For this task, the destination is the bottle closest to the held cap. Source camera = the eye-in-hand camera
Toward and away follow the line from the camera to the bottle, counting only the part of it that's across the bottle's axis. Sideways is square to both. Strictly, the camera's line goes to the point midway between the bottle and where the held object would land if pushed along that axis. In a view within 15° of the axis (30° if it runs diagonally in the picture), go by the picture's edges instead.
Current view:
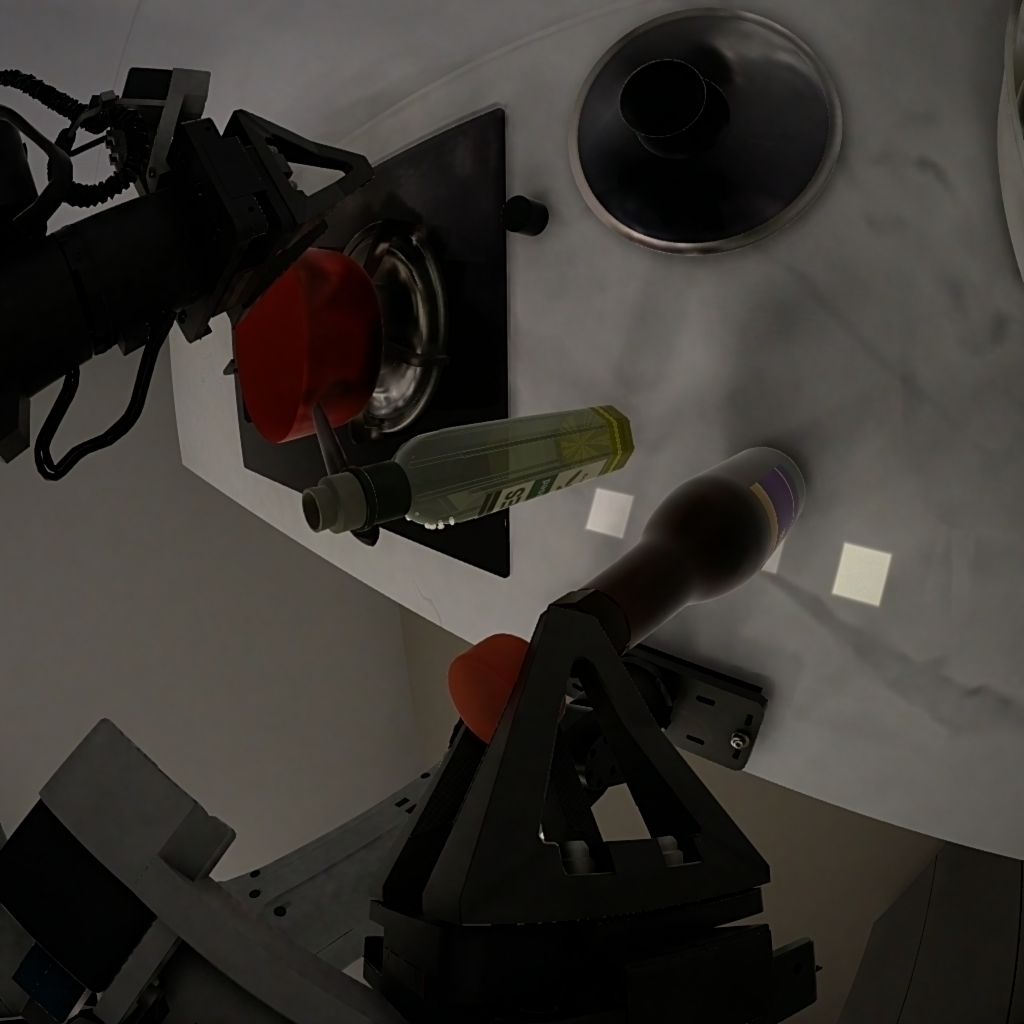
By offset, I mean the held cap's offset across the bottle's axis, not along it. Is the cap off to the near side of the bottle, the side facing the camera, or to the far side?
far

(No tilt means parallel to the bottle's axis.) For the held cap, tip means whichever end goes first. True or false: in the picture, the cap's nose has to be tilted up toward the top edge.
False

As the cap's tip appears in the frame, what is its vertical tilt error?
Tip tilted up
